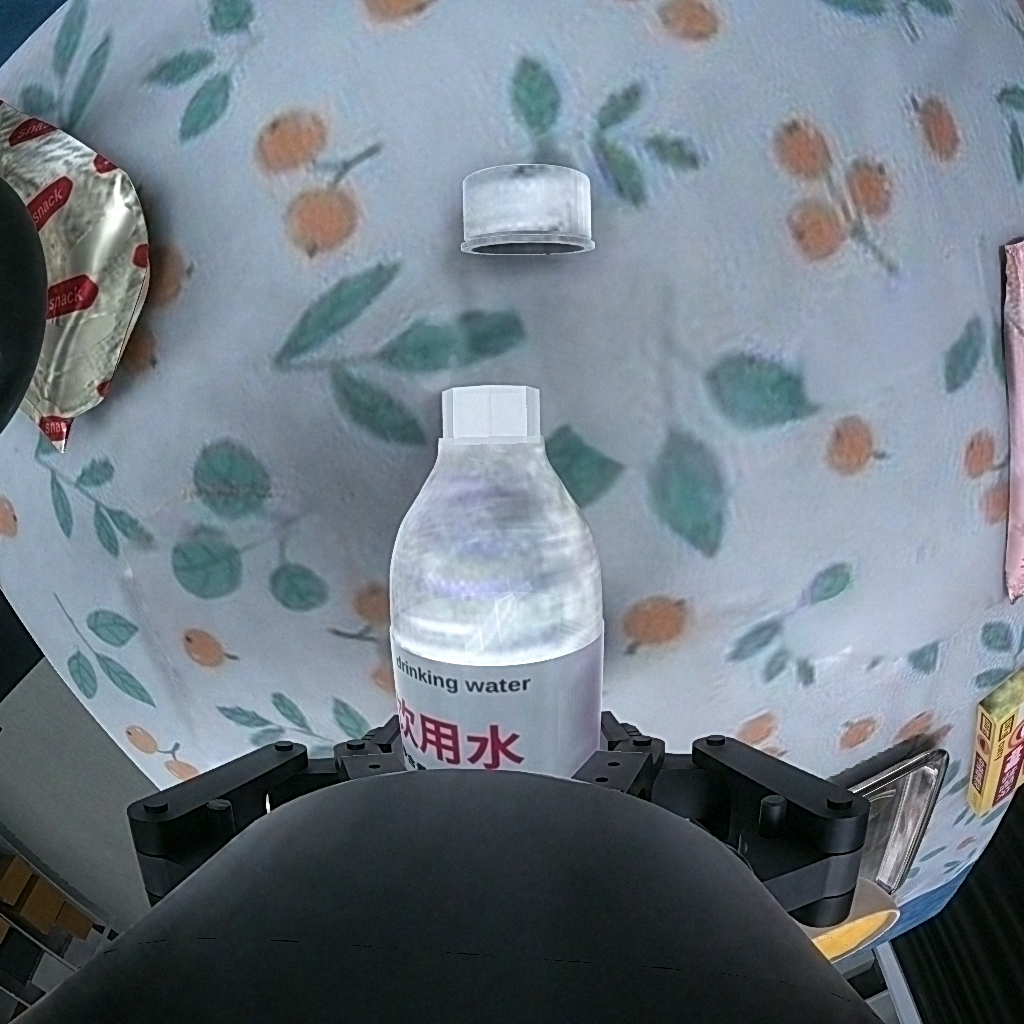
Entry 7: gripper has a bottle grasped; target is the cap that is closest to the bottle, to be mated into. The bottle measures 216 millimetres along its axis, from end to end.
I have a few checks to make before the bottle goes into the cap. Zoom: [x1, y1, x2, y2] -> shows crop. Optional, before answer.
[240, 70, 820, 650]
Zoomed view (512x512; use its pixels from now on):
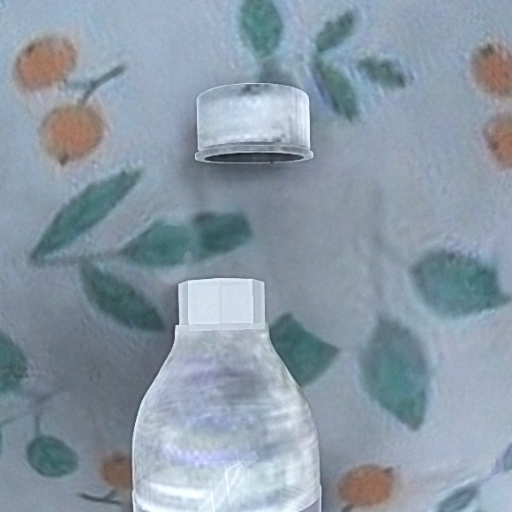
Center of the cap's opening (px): x=254, y=157
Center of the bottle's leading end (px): x=221, y=282
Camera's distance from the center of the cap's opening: 13.1 cm
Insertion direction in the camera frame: [-0.02, -0.93, -0.38]
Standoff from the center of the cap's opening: 3.60 cm
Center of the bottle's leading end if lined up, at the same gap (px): x=256, y=286
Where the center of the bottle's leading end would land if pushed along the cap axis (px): x=217, y=161
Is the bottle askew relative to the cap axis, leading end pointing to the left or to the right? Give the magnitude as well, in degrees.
Left, 0.1°
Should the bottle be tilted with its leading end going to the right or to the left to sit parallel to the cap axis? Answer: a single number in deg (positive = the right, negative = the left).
+0.1
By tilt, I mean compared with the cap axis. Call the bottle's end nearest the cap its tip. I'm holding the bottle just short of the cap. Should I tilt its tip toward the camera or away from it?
Toward the camera.
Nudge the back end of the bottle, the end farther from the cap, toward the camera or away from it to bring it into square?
Away from it
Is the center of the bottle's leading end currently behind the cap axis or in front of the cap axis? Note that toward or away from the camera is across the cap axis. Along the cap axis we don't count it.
Behind
